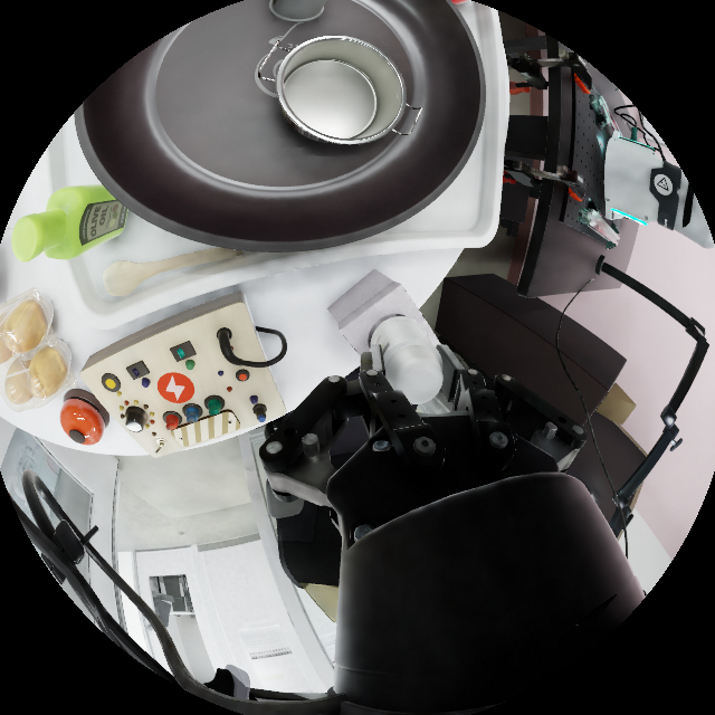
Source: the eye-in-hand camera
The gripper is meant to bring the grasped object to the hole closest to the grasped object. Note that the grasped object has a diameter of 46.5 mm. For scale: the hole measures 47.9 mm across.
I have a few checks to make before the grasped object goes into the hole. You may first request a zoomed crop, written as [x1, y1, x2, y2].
[340, 290, 470, 420]
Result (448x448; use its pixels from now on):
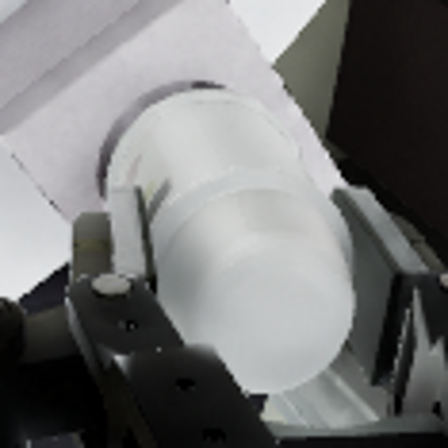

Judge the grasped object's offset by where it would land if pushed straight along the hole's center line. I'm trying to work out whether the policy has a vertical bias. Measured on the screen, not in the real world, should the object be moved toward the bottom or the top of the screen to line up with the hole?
Bottom

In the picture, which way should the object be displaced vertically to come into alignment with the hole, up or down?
Down

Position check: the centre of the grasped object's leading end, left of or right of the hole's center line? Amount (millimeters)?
2.5 mm left

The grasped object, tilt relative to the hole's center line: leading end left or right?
Right

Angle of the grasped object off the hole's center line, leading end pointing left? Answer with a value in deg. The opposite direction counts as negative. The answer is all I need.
-6

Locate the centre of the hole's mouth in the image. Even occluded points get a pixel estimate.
[188, 171]

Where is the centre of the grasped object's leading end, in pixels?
[206, 188]

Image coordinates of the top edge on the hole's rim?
[192, 80]

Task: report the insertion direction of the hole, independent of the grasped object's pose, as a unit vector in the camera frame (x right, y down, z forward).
[-0.11, -0.37, 0.92]

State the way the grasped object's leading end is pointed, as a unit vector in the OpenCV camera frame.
[0.00, -0.34, 0.94]

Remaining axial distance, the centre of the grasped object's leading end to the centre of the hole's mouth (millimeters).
Hard to tell from this far: probably 8 to 32 mm. A closer look would help.

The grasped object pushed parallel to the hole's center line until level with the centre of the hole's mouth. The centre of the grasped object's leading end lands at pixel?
[179, 156]
